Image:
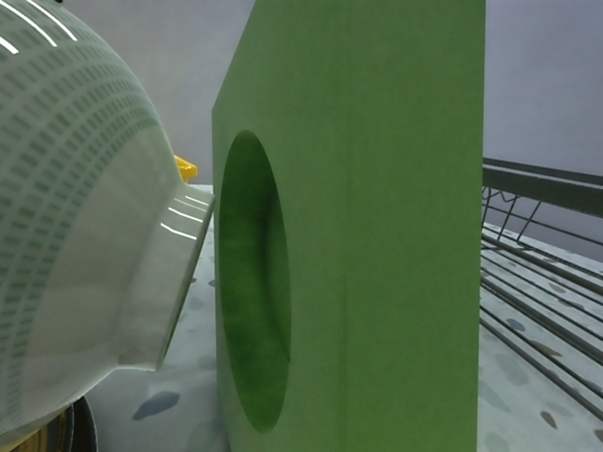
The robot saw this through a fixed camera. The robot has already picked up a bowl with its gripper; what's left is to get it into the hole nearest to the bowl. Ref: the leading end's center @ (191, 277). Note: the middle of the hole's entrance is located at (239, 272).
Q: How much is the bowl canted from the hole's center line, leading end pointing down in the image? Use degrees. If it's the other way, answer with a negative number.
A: 19
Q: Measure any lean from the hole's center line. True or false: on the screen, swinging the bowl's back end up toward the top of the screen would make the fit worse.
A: True
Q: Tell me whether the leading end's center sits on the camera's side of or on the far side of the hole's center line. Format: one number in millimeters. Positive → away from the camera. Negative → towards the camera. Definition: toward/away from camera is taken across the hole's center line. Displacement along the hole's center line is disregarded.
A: -0.5
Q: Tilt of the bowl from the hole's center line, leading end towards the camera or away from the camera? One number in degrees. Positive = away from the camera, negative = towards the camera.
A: -5
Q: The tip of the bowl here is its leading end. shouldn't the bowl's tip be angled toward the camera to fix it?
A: no
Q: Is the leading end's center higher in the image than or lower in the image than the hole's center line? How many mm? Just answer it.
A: 0.1 mm lower
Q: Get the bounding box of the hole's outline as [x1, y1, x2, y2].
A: [218, 129, 291, 433]
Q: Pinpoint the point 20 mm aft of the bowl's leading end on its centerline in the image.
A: (112, 258)
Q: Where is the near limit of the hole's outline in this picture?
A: (289, 267)
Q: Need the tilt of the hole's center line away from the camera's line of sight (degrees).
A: 78
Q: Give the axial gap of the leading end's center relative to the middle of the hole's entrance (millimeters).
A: 13.6
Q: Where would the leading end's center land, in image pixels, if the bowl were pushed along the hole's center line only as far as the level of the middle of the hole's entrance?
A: (239, 272)
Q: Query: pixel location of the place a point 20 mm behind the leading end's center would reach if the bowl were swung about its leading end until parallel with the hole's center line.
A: (105, 284)
